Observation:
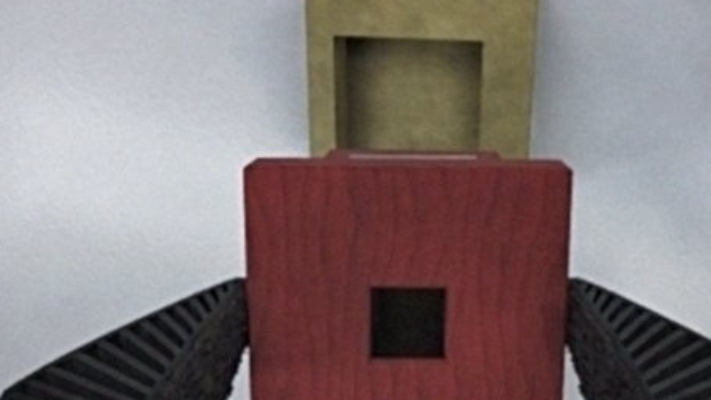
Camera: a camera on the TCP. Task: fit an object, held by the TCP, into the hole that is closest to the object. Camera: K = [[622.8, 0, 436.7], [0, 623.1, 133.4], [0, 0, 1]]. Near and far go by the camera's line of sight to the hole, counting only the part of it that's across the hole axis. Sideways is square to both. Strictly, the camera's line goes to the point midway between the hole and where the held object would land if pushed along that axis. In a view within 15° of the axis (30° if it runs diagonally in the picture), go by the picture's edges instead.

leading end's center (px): (413, 231)
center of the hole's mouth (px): (406, 112)
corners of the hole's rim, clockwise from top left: (332, 35), (483, 40), (477, 186), (336, 177)
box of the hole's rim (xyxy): [332, 35, 483, 186]
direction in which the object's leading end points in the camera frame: [-0.02, -0.14, 0.99]
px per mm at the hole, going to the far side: 2.5
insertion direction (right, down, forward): [0.12, -0.26, 0.96]
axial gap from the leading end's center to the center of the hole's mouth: 4.12 cm
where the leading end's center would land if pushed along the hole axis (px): (430, 188)
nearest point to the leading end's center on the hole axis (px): (384, 141)

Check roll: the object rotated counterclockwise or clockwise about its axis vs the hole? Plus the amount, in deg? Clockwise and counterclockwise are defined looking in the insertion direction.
0.9° counterclockwise

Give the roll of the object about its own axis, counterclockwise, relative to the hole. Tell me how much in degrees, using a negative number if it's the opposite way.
0.9

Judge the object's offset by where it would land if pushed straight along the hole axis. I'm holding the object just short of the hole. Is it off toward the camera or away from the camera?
It's off away from the camera.

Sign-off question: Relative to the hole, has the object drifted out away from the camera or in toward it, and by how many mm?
Out away from the camera, 22.6 mm

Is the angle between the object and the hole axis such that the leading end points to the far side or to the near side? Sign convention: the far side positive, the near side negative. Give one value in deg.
9.9

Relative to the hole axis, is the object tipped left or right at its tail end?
right

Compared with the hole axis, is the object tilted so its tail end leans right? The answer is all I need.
yes
